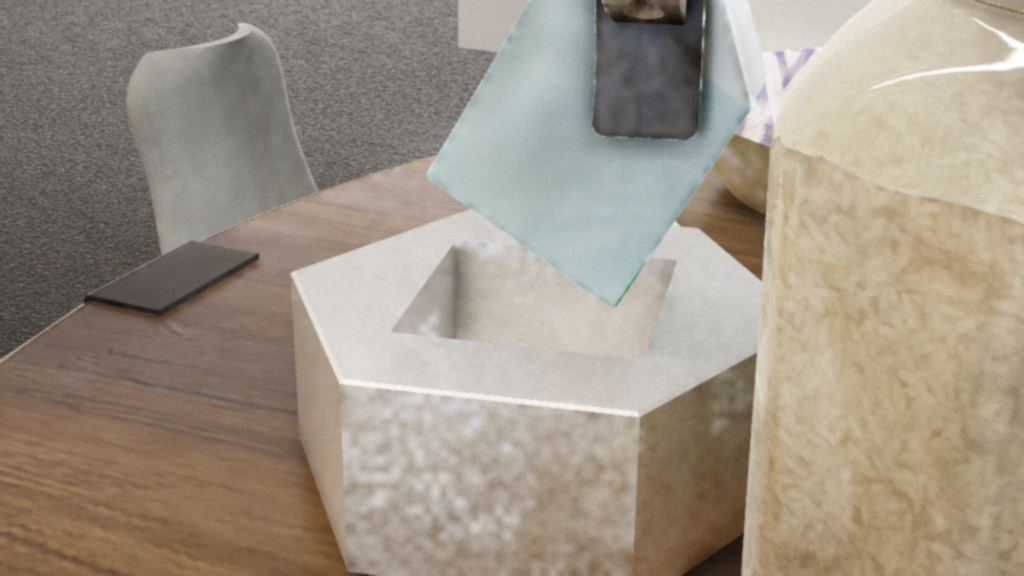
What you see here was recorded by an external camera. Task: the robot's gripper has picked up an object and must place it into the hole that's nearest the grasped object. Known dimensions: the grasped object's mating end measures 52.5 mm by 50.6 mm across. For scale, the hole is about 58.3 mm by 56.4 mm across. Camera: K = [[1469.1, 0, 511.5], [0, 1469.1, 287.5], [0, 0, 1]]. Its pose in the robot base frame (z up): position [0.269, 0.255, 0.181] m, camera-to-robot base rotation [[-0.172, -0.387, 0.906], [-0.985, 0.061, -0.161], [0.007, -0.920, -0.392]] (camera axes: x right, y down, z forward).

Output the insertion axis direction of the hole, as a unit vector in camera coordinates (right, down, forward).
[-0.01, 0.92, 0.39]
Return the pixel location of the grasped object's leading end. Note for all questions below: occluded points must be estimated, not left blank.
[537, 220]
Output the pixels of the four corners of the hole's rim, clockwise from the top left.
[456, 240], [677, 259], [644, 359], [388, 333]
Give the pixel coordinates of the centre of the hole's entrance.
[541, 294]
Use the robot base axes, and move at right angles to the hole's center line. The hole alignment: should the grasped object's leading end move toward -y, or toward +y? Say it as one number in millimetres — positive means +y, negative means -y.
-0.2
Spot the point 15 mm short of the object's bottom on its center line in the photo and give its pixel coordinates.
[572, 167]
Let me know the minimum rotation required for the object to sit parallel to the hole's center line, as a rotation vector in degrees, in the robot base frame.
[-30, 6, 0]
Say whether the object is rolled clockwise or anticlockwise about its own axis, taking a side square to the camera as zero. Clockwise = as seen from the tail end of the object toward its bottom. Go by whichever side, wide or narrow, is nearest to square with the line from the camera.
clockwise
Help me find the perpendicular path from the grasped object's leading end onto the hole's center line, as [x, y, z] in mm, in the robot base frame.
[-4.5, -0.2, 0.0]
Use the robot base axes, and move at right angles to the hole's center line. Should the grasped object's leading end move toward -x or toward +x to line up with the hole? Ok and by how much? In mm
4.5 mm -x
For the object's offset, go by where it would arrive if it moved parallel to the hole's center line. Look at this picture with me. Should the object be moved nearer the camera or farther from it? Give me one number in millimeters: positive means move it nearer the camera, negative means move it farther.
+4.4 mm
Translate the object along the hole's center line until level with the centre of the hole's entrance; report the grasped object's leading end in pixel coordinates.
[536, 286]
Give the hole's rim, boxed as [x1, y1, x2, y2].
[388, 240, 677, 359]
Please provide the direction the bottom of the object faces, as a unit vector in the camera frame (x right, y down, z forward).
[-0.52, 0.78, 0.34]
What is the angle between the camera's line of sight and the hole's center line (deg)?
67
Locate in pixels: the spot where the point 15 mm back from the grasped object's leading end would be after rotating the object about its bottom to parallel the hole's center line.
[538, 158]
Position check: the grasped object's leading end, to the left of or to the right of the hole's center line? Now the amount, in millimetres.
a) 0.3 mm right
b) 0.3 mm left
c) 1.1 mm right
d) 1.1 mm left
d
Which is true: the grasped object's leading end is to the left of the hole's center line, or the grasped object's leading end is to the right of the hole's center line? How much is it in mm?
1.1 mm left
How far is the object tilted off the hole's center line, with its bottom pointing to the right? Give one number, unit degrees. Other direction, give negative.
-31
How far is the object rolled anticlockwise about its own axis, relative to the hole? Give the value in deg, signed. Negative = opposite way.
-1
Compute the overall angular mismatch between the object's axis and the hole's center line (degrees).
31
